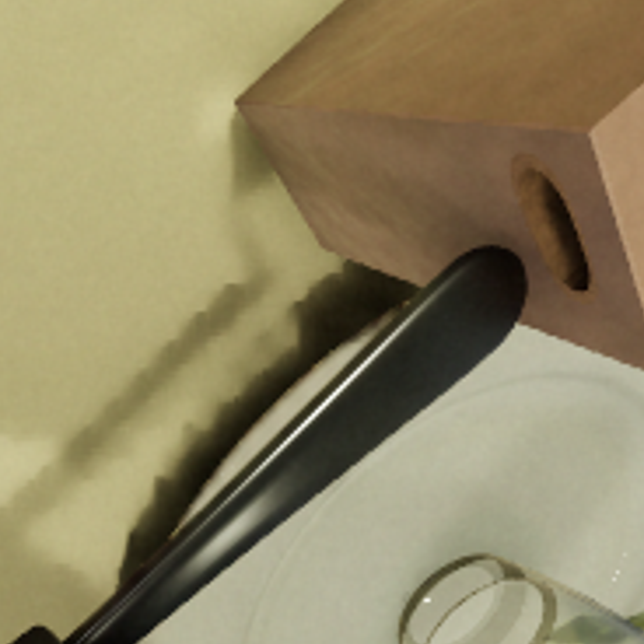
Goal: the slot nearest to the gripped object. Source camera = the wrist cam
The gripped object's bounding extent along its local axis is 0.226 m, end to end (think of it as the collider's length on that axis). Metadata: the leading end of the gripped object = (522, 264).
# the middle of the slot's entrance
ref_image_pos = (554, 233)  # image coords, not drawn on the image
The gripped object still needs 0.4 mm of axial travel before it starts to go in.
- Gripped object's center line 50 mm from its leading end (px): (301, 464)
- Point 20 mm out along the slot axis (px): (452, 323)
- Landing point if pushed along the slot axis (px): (523, 263)

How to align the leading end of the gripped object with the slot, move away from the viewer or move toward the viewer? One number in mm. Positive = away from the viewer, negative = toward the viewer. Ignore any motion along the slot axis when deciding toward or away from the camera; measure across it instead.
-12.9

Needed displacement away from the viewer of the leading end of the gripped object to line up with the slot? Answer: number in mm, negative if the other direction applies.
-12.9

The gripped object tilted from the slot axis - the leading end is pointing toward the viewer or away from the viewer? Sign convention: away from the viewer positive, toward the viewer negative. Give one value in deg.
3
